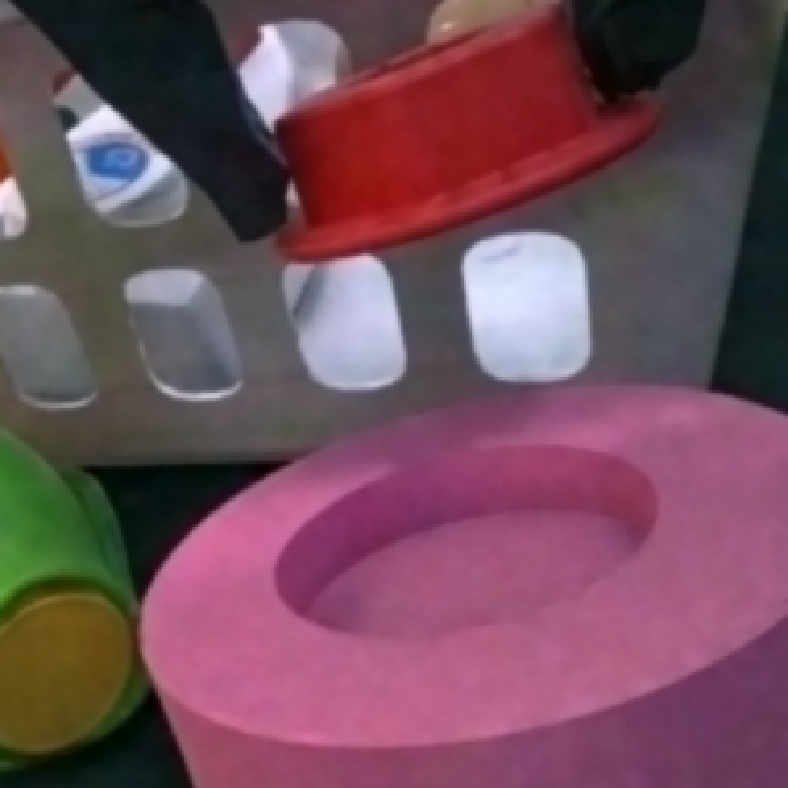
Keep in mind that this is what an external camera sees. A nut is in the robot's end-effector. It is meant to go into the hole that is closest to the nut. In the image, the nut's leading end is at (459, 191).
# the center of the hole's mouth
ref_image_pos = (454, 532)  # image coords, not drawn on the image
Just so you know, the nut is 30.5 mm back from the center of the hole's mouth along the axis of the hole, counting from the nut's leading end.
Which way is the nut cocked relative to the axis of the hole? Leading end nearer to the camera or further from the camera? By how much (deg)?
nearer, 4°
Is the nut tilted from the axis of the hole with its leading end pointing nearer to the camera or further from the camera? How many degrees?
nearer, 4°
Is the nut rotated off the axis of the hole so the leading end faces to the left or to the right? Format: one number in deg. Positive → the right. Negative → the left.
2
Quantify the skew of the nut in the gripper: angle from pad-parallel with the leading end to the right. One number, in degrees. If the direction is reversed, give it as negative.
0
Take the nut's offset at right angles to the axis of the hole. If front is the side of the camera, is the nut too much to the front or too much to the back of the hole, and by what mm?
Too much to the back, 6.0 mm.
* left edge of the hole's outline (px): (274, 575)
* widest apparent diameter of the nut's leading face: 408 px
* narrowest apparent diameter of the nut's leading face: 64 px
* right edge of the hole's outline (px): (653, 484)
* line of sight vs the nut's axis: 80°
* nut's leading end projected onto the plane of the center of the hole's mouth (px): (548, 481)
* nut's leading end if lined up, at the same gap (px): (358, 241)
